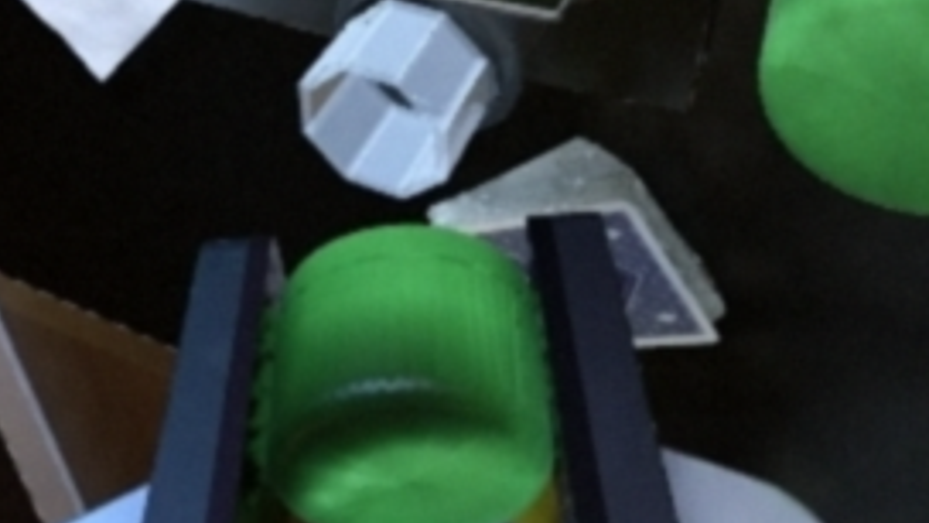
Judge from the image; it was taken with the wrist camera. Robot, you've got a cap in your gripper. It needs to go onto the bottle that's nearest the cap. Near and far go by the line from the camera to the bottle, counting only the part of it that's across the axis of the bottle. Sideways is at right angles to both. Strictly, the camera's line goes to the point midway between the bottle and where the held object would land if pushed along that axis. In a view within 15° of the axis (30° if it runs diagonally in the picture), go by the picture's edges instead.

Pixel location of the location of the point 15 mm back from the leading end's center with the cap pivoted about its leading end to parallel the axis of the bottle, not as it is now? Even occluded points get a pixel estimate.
[335, 443]
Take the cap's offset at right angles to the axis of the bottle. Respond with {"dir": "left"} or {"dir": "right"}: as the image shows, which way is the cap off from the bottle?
{"dir": "right"}
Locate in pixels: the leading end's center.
[407, 309]
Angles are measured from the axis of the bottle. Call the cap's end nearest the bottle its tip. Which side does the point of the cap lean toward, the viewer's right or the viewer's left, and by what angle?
The viewer's left, 24°
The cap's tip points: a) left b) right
a
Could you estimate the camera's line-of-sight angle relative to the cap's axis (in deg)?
54°
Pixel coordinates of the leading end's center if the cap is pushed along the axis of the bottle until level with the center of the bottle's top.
[469, 193]
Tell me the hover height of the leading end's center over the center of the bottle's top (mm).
16.8 mm
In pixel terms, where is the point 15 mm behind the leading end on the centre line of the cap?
[410, 458]
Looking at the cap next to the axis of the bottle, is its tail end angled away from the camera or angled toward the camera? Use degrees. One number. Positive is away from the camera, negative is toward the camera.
-11
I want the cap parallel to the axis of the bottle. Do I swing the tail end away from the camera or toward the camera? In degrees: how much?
away, 11°
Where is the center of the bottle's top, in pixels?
[370, 131]
